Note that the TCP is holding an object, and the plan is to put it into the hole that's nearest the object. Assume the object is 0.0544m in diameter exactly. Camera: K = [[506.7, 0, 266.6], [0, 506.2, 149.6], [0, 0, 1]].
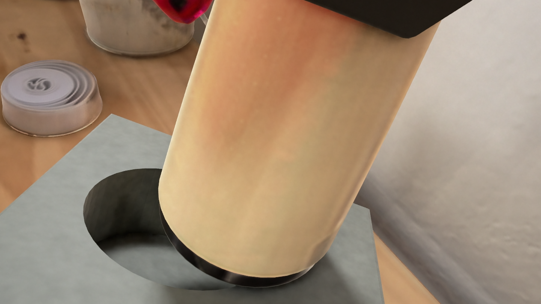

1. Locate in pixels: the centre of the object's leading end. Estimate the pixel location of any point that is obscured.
(245, 212)

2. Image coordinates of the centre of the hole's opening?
(181, 221)

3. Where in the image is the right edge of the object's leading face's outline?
(325, 239)

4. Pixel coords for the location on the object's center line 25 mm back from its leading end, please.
(268, 154)

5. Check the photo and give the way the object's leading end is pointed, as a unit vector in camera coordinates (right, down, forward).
[-0.28, 0.71, 0.65]

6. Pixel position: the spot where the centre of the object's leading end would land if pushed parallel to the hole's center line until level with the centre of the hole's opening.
(235, 235)

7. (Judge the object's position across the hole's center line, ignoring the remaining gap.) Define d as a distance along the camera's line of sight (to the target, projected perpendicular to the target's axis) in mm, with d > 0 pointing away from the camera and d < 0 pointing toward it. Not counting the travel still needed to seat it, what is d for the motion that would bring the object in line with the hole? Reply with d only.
-2.6

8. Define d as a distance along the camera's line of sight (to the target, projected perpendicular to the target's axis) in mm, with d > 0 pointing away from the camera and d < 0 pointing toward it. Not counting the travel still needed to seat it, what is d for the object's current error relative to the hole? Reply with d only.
2.6

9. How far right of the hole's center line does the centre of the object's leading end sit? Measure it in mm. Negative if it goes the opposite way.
+17.3

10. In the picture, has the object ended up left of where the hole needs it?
No

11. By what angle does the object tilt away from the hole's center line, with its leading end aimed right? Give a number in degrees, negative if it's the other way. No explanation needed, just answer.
+1

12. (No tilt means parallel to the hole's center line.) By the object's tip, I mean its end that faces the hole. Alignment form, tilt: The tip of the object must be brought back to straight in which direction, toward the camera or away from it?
The tip must be brought back 16° toward the camera.
